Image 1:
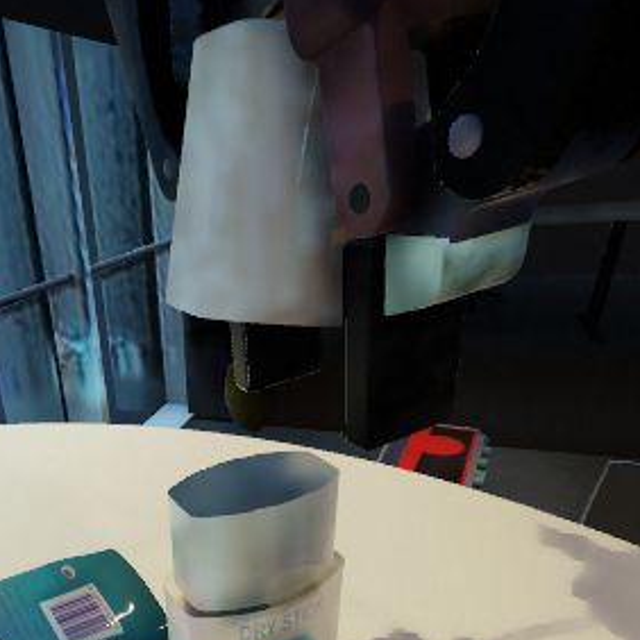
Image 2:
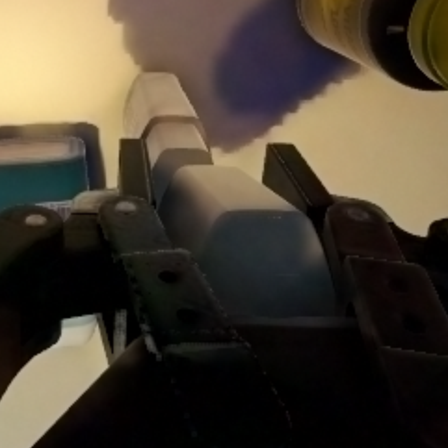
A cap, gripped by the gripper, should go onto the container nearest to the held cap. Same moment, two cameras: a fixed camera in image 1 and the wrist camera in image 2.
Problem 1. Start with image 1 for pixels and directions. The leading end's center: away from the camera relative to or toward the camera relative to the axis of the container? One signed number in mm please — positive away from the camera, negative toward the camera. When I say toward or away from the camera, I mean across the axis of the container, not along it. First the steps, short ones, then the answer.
Image 1: leading end at [278, 311], container at [254, 480]
Image 2: leading end at [206, 254], container at [181, 207]
Let g be the gap along the axis, d the offset away from image 1's camera, and s the offset to the right in image 1
s ≈ 5.1 mm
In image 1 it looks 34.2 mm out along the axis: 0.88 g + 0.48 d - 0.01 s = 34.2
In image 2 it looks 12.6 mm out along the axis: 0.45 g - 0.7 d - 0.55 s = 12.6
Solving: g = 37.7 mm, d = 2.2 mm
So: 2.2
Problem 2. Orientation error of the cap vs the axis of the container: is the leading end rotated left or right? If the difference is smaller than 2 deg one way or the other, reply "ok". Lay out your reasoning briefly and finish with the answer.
Leading end at [278, 311]
30 mm back along its center line: [311, 140]
If it were straight, that would be at [280, 140]
The difference has a component of 31.7 px right
At about 5.82 px/mm, that's 31.7 / 5.82 = 5.4 mm
Its rear end leans asin(5.4 / 30) = 10° that way, so its leading end points left
So: left
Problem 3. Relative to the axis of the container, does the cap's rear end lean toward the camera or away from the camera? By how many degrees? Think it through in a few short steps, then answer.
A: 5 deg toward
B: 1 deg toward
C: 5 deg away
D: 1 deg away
If it were straight, the cap would be seen about 77° from end-on
It's seen about 82° from end-on
Its rear end leans 82 - 77 = 5° away from the camera, so its leading end points toward the camera
So: C
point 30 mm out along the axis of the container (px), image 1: [253, 354]
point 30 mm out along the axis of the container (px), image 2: [196, 257]
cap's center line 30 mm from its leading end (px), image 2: [239, 303]
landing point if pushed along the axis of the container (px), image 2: [186, 191]
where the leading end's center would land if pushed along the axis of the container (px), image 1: [276, 475]
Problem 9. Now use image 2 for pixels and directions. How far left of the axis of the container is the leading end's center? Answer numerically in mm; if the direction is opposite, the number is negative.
-2.8
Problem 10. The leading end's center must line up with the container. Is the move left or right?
left
